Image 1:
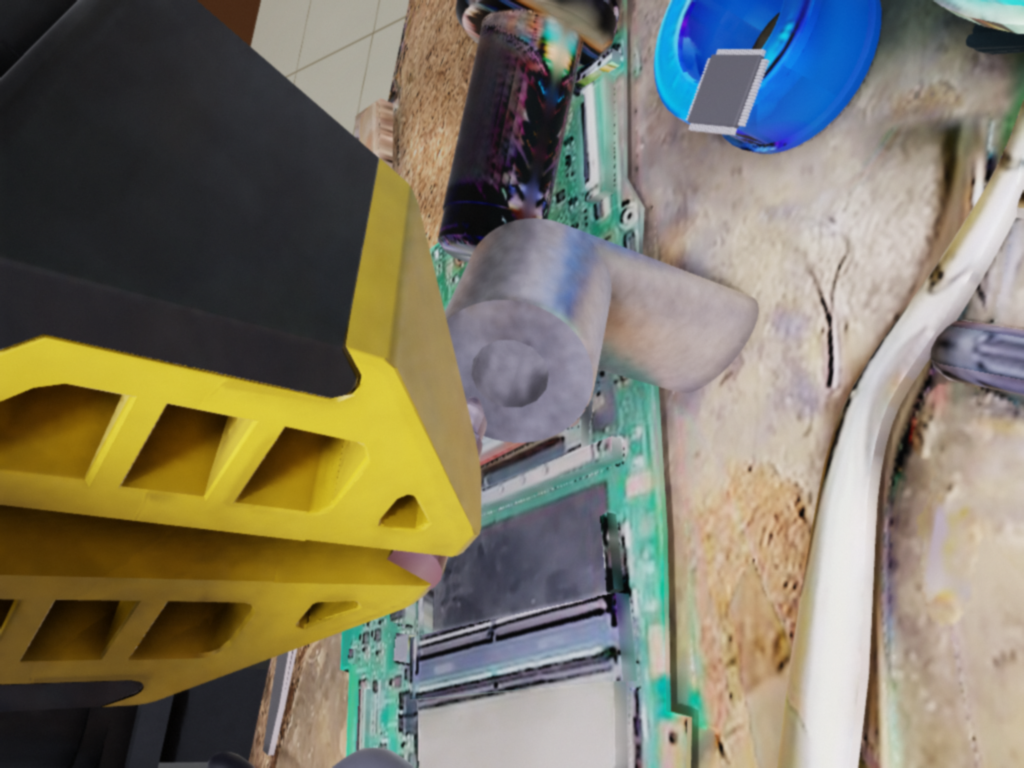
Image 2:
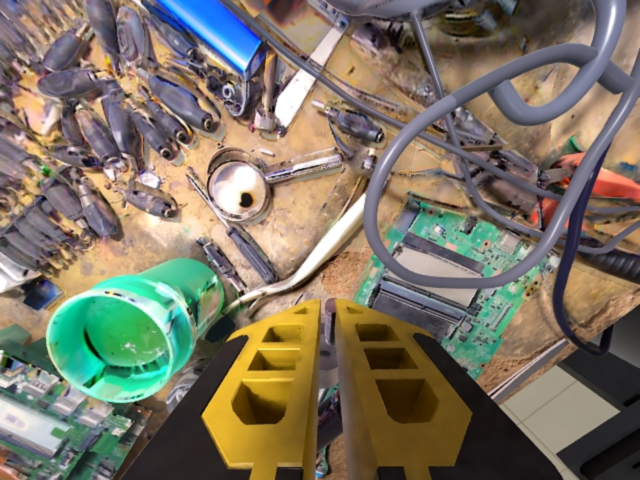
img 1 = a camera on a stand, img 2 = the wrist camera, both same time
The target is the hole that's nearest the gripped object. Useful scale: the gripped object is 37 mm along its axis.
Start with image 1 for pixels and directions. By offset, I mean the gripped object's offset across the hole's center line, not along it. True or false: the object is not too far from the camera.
False
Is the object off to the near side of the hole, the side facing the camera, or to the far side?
far
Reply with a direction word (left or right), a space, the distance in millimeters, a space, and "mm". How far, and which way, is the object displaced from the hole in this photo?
left 3.7 mm
